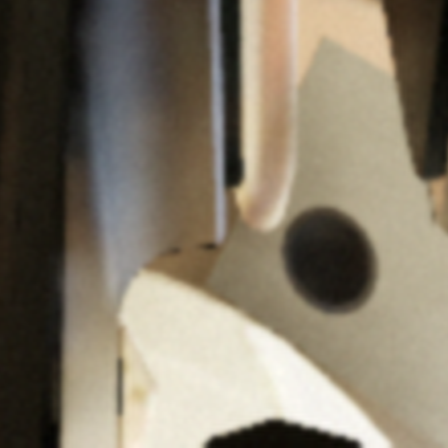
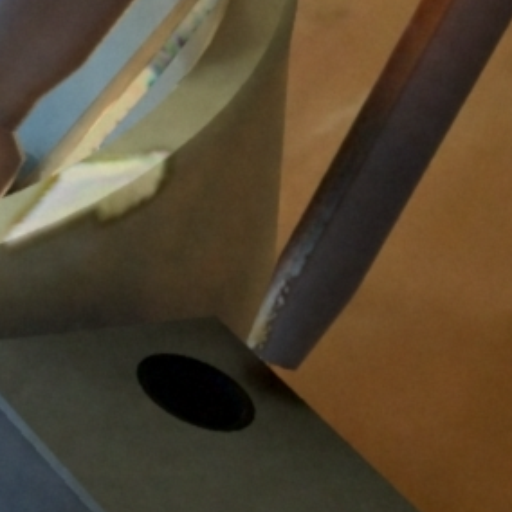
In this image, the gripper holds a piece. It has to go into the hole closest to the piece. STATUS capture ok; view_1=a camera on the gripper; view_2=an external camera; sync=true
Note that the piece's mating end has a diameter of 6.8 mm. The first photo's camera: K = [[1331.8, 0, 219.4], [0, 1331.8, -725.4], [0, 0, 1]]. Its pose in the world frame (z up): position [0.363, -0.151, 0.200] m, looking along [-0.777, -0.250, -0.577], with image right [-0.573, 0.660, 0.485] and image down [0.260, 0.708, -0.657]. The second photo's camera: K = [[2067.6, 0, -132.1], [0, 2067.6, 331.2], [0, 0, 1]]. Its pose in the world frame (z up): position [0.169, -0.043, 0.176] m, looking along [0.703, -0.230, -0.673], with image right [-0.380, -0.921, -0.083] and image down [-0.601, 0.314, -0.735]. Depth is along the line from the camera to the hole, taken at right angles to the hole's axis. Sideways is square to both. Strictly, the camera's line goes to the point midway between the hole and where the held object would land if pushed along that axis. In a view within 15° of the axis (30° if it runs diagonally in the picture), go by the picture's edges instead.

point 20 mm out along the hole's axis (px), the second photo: [294, 186]
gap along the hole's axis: 0.0024 m
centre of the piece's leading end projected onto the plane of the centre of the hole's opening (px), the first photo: [258, 219]
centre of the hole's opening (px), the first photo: [330, 259]
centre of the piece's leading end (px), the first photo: [262, 206]
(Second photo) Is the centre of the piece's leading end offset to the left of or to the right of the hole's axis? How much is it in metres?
0.0043 m right
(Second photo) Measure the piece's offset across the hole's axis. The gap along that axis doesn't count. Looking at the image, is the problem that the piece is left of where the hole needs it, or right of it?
It's right of it.
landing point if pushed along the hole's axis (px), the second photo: [261, 377]
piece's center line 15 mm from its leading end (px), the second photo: [360, 198]
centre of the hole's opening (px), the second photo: [195, 391]
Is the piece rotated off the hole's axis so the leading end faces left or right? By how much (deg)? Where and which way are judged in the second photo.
3° left
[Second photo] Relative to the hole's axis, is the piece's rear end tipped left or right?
right
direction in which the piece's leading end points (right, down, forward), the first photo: [0.02, 0.91, 0.42]
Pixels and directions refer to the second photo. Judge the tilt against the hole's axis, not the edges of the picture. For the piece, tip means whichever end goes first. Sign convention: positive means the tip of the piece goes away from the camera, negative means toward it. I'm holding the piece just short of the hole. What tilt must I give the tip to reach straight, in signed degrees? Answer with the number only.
11
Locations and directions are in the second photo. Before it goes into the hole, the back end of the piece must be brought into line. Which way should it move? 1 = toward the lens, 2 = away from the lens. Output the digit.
1
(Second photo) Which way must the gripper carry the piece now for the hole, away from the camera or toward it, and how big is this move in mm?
Toward the camera, 7.0 mm.
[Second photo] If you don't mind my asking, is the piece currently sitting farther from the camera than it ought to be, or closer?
farther
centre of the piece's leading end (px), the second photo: [272, 354]
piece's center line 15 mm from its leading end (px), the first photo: [261, 115]
